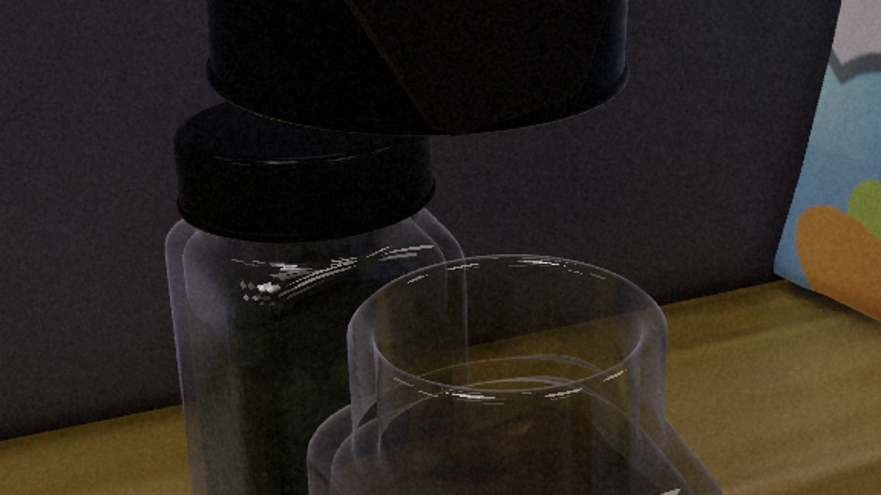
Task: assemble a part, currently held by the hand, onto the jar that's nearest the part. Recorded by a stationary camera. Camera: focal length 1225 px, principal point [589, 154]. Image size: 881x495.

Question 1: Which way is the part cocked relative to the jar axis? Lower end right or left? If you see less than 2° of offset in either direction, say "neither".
neither
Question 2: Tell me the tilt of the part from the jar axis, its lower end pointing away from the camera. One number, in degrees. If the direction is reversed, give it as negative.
0.6
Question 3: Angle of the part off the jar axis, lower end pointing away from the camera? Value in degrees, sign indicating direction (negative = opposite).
0.6
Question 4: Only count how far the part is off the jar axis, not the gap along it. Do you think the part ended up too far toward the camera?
Yes
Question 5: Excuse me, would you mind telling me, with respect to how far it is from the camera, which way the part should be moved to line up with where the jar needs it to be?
Farther from the camera
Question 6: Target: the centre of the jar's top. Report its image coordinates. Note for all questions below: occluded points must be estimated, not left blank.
[508, 316]
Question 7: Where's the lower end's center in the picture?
[422, 69]
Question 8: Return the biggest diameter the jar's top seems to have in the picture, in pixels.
320 px
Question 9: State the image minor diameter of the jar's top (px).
147 px
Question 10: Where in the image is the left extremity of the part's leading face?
[209, 67]
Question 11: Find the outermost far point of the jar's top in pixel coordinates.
[502, 251]
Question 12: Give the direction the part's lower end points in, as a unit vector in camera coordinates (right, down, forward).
[-0.04, 0.94, 0.34]
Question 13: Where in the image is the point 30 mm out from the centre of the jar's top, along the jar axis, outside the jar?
[505, 71]
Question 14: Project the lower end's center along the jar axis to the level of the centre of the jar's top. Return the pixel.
[431, 336]
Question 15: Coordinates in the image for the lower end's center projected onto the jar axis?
[505, 57]
